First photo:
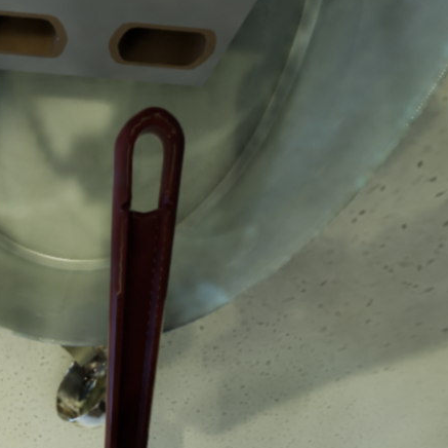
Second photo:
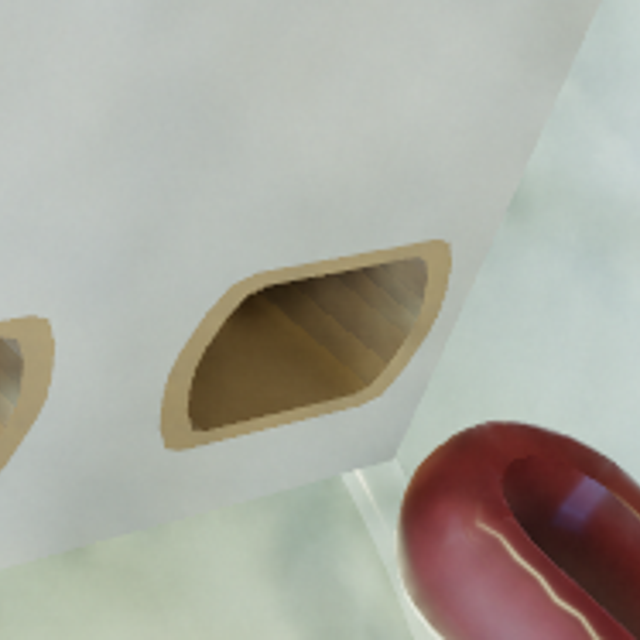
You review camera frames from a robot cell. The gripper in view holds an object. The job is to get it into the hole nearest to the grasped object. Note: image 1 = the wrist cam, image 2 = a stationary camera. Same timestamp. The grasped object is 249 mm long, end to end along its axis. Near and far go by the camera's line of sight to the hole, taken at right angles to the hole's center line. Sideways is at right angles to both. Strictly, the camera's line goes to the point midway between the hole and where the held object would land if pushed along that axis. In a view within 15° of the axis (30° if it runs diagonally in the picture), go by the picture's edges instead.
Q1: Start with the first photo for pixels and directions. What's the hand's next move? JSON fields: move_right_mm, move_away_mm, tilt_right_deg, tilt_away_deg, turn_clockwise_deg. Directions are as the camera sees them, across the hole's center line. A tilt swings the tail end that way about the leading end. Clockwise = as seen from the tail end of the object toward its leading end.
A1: {"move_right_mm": 0.4, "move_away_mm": 0.0, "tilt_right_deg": -4, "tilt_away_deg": -9, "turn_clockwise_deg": 0}

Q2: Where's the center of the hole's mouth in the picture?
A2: (161, 47)

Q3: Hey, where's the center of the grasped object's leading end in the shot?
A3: (152, 107)

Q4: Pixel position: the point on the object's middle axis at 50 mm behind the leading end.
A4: (137, 300)

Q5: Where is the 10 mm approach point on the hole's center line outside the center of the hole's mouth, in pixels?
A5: (154, 96)

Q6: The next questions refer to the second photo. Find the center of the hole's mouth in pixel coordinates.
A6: (311, 342)

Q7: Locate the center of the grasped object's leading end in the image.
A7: (434, 453)

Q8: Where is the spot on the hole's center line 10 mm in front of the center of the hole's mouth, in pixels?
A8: (413, 429)

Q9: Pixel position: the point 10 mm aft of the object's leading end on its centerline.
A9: (543, 561)

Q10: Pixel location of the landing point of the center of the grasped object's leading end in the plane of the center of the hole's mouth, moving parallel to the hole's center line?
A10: (307, 344)

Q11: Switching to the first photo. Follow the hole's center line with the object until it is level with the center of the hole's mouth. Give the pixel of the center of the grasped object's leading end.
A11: (159, 48)
